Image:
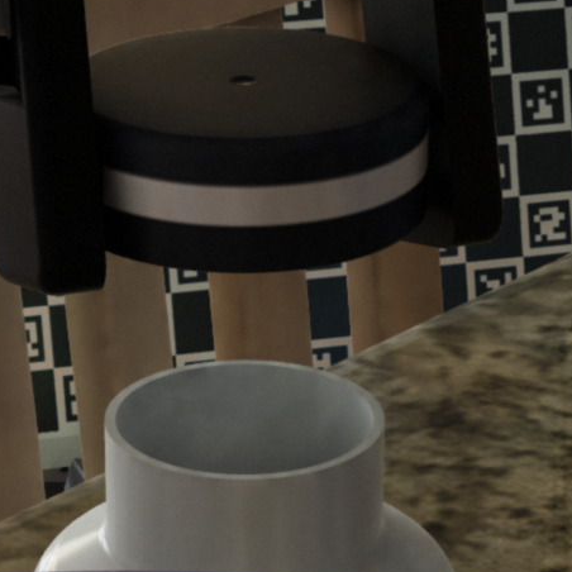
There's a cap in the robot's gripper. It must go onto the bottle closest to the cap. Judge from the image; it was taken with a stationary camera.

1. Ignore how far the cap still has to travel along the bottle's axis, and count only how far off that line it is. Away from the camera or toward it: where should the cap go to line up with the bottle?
Away from it
